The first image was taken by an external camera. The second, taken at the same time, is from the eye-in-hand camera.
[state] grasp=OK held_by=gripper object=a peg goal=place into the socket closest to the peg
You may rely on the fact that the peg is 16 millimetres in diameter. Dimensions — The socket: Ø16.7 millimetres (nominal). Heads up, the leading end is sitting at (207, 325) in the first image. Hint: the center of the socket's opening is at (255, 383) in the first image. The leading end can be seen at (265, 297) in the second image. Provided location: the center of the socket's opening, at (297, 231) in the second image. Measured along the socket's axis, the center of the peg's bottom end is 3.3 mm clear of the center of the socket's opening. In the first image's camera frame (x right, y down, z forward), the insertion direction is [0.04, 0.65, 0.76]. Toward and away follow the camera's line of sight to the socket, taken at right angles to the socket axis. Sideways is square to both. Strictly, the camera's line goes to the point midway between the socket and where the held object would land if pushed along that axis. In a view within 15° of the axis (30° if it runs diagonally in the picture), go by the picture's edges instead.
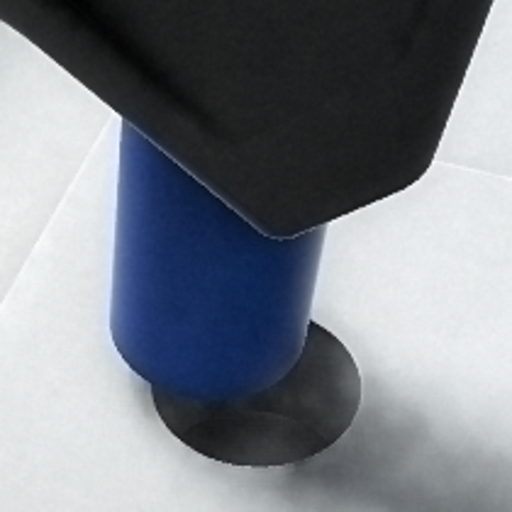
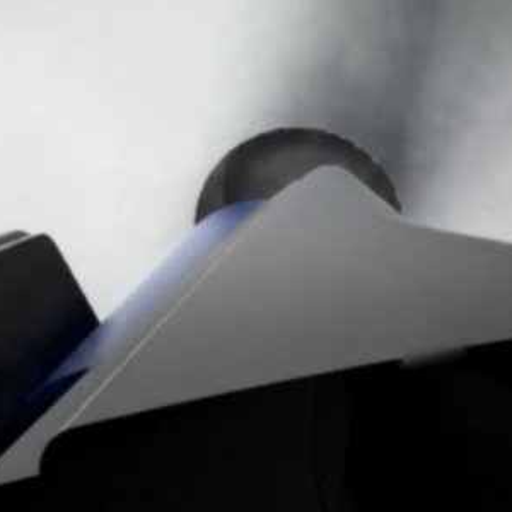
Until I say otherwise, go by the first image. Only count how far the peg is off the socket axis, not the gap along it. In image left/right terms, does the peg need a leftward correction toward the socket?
No
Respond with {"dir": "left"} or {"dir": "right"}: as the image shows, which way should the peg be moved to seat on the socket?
{"dir": "right"}
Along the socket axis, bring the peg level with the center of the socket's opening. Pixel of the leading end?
(206, 352)
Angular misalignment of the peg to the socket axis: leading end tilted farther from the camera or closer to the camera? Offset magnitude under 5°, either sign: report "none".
none
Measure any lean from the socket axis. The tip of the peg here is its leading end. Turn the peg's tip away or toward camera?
toward
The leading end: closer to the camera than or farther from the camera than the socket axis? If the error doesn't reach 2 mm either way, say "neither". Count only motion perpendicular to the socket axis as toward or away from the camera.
Farther
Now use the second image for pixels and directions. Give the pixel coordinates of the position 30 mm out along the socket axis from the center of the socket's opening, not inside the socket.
(242, 357)
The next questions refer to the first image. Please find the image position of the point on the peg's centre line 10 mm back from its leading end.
(217, 243)
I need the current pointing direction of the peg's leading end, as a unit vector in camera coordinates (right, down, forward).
[-0.04, 0.61, 0.79]
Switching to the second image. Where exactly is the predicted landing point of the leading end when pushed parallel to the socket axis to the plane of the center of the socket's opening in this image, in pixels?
(270, 285)
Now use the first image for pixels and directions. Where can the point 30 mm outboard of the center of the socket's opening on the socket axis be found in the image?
(267, 101)
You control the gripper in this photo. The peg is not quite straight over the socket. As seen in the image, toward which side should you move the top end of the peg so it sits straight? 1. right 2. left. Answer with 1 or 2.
2
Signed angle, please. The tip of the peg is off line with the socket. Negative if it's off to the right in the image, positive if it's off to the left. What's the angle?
4°
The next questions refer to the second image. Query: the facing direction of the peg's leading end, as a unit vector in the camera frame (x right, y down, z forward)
[0.19, -0.19, 0.96]
